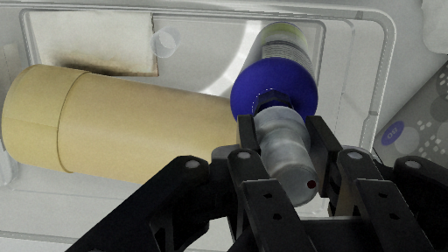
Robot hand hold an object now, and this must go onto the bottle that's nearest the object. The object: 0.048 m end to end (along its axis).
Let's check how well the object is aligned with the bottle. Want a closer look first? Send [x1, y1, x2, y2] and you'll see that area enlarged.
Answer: [190, 30, 360, 200]
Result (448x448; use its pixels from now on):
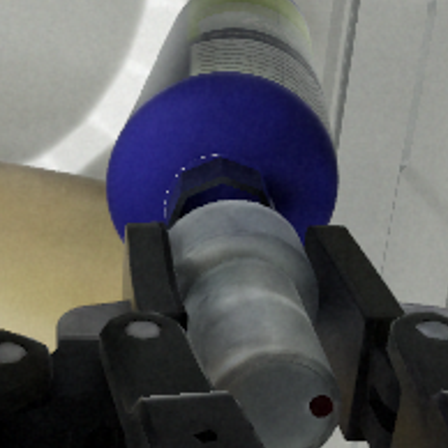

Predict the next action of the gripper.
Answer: Tilt the object's tail end 7° to the left, pivoting on its leading end. Then slide it straight on.
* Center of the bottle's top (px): (222, 229)
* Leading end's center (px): (228, 270)
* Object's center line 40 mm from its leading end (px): (275, 383)
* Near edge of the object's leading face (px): (221, 199)
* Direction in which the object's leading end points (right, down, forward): [-0.04, -0.39, 0.92]
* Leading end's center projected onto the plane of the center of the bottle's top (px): (224, 229)
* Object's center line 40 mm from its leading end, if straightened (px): (240, 388)
